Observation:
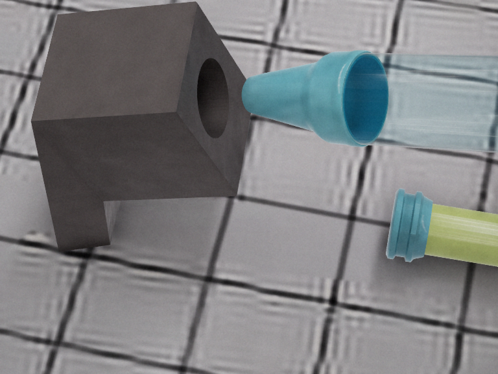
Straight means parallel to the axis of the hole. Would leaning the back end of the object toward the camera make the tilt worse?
Yes

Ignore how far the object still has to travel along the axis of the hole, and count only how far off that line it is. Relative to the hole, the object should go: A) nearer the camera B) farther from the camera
A

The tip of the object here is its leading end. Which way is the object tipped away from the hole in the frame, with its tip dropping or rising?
rising
